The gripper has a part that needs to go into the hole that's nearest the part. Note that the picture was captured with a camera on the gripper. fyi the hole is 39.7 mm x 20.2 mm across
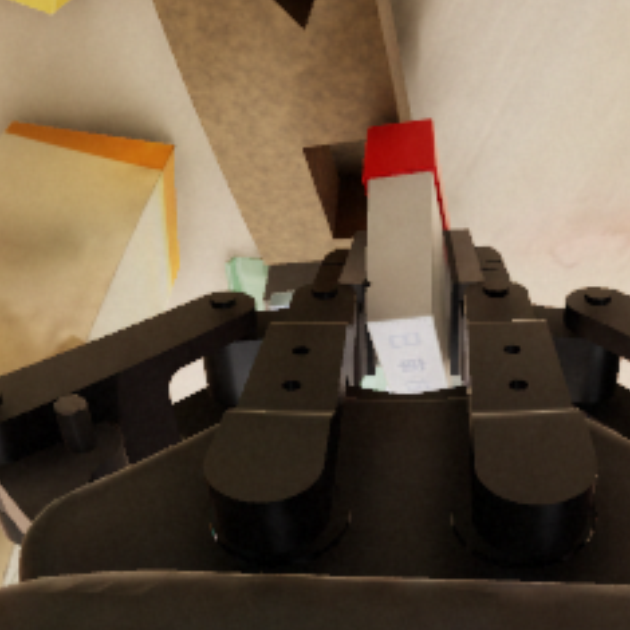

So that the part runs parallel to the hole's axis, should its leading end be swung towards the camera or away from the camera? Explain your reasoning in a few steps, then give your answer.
If it were straight, the part would be seen about 42° from end-on
It's seen about 38° from end-on
Its back end leans 42 - 38 = 4° towards the camera, so its leading end points away from the camera
Answer: towards
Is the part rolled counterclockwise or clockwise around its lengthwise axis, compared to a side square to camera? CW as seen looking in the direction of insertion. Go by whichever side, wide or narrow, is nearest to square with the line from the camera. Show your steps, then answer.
Across its leading end, its midline runs from (379, 180) to (441, 172)
Square to the camera, that would run from (379, 176) to (442, 176)
So it's rolled about 9° counterclockwise
Answer: counterclockwise
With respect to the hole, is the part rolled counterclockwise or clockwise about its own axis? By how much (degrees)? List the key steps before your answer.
Across its leading end, its midline runs from (379, 180) to (441, 172)
Matched to the hole, that would run from (379, 180) to (442, 172)
So it's rolled about 1° counterclockwise
Answer: 1° counterclockwise
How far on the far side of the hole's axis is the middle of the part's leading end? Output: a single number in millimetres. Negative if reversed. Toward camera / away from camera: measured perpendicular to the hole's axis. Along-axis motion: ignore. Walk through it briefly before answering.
Leading end at (410, 176), hole at (350, 193)
Gap along the axis ≈ 3.7 mm
Pushed straight in, it lands at (410, 168)
Its miss has a component of 27.5 px towards the camera
Scale that way ≈ 2.48 px/mm
Offset = 27.5 / 2.48 = 11.1 mm
Answer: -11.1
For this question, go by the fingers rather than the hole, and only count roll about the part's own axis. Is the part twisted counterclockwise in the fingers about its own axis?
yes
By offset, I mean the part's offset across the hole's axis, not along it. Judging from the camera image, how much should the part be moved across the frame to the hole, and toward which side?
17.6 mm toward the left
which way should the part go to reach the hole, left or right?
left
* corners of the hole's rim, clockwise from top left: (301, 147), (370, 138), (394, 233), (333, 239)
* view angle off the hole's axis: 44°
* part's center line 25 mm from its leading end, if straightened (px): (412, 241)
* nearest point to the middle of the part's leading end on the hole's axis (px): (349, 202)
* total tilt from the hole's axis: 4°
